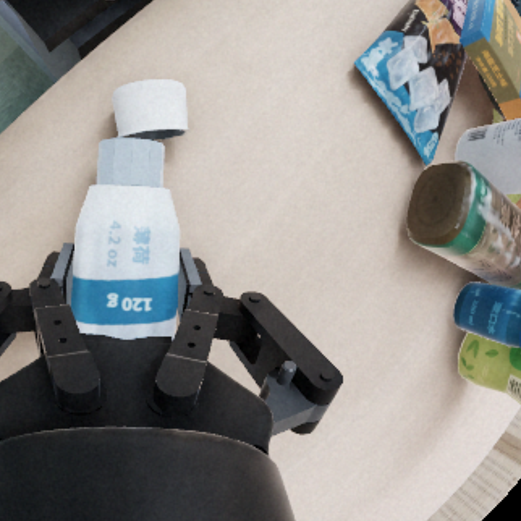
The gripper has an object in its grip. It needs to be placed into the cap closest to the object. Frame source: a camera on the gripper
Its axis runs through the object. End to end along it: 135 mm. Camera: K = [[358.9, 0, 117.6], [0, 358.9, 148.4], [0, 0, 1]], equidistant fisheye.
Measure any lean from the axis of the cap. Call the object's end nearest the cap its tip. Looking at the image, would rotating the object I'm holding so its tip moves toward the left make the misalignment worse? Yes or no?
No
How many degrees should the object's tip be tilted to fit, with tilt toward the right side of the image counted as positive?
-8°
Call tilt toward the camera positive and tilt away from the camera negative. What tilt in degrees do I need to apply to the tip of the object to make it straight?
+4°
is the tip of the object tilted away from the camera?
yes
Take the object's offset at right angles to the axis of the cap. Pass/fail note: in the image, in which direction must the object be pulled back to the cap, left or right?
Right
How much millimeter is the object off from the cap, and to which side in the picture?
11 mm to the left
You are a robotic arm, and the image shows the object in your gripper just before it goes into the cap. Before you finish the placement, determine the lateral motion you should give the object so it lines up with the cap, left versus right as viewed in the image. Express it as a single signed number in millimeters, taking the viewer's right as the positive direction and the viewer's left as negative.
+11 mm
